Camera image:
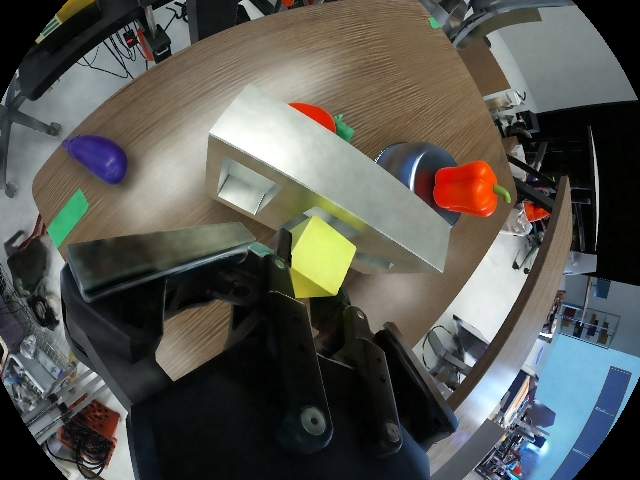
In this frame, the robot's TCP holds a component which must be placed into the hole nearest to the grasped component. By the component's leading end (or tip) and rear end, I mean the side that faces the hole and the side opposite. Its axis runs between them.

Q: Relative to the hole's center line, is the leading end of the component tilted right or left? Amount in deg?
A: 6.2° right
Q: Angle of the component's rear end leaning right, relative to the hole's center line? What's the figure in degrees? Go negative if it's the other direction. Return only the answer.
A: -6.2
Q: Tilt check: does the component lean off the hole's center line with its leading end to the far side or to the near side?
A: Far side
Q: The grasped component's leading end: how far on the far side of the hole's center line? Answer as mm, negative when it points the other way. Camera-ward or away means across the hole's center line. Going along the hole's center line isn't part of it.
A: 2
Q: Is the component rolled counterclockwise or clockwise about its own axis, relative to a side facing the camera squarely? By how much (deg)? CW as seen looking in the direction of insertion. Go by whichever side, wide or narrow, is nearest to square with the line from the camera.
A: 18.4° clockwise
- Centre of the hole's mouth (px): (315, 229)
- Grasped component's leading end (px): (309, 243)
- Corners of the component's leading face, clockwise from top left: (272, 240), (314, 212), (357, 247), (305, 264)
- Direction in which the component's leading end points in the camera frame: [0.40, -0.79, 0.47]
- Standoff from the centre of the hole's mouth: 9 mm
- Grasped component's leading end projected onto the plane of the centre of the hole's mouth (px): (314, 230)
